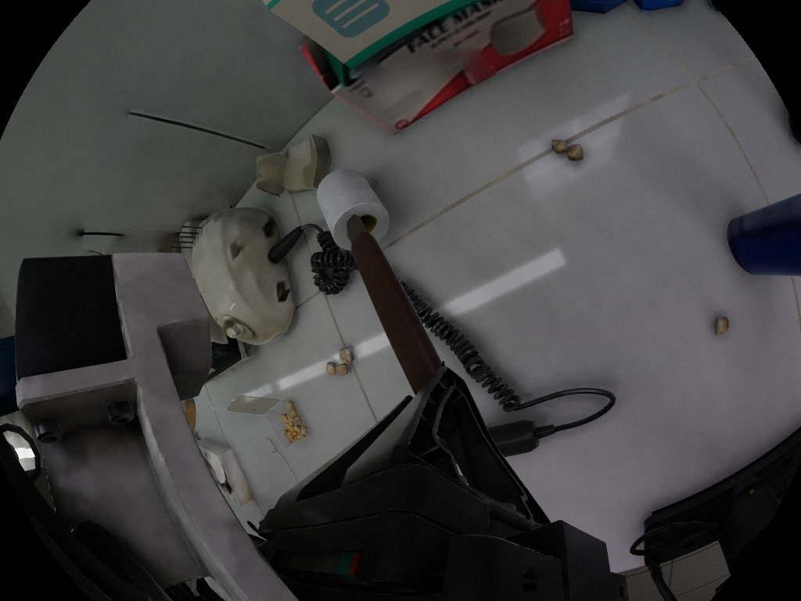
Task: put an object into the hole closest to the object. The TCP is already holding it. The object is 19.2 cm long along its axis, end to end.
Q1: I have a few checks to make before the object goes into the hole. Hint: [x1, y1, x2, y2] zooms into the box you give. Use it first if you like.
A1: [290, 170, 420, 300]
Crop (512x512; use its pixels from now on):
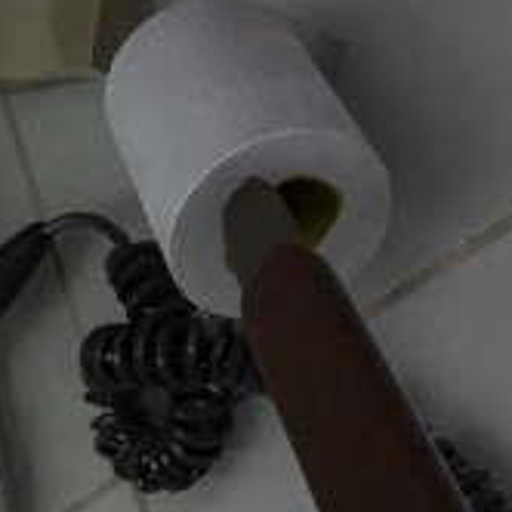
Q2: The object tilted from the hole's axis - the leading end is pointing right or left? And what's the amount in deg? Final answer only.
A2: Right, 1 degree
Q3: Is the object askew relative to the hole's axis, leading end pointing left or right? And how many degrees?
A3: Right, 1 degree
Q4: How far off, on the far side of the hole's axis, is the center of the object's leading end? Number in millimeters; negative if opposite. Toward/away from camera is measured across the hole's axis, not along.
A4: -14.4
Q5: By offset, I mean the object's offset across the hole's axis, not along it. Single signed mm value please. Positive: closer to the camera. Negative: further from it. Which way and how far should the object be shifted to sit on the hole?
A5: -14.4
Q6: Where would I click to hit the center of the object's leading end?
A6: [237, 192]
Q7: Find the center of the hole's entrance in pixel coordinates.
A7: [283, 230]
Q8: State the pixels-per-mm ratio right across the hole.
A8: 5.5
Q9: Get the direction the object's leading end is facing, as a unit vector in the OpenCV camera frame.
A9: [-0.39, -0.76, 0.53]
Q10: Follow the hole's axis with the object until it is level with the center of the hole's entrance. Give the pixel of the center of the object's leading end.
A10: [235, 188]
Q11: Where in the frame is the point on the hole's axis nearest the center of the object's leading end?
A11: [285, 234]
